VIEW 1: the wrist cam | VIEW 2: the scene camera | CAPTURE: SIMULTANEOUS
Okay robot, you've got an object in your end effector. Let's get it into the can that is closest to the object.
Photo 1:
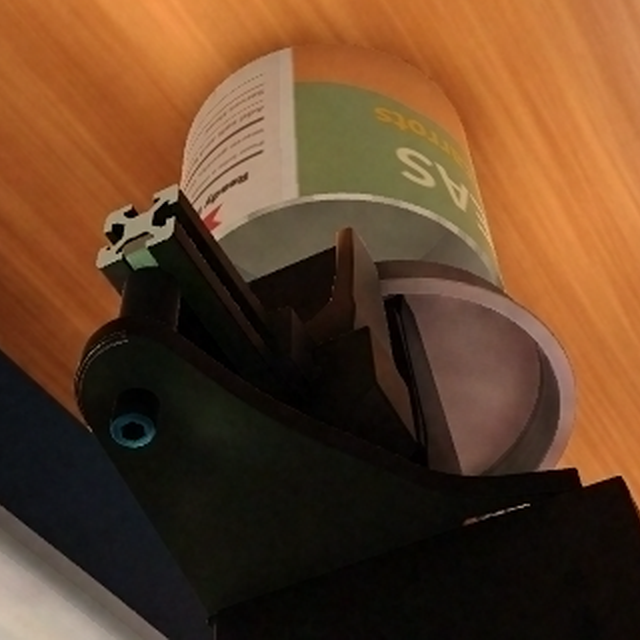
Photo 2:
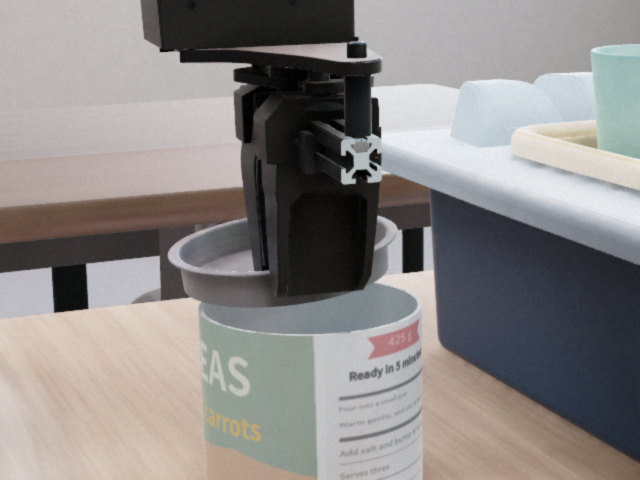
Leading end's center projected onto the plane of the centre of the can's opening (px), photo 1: (382, 370)
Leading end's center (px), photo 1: (384, 392)
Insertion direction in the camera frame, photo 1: [-0.05, -0.60, 0.80]
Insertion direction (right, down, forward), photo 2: [0.02, 0.98, 0.22]
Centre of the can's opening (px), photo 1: (337, 334)
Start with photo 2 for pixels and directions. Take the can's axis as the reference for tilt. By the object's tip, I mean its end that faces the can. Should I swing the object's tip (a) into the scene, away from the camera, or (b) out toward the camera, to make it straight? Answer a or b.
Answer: b
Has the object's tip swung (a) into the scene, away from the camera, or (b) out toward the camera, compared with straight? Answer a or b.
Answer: a
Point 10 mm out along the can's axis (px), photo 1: (340, 372)
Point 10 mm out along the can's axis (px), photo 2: (309, 270)
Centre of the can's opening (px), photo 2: (310, 304)
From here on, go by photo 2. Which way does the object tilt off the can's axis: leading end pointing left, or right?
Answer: Right
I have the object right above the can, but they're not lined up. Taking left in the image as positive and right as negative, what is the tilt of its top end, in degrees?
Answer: 5.0°
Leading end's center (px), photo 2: (286, 275)
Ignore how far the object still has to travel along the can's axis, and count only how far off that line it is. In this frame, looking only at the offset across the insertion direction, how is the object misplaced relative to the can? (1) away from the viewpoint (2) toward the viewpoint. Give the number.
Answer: 1
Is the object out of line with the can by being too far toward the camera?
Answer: No
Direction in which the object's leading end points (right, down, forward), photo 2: [0.10, 0.96, 0.25]
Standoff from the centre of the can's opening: 6.0 mm
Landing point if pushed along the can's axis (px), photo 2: (287, 295)
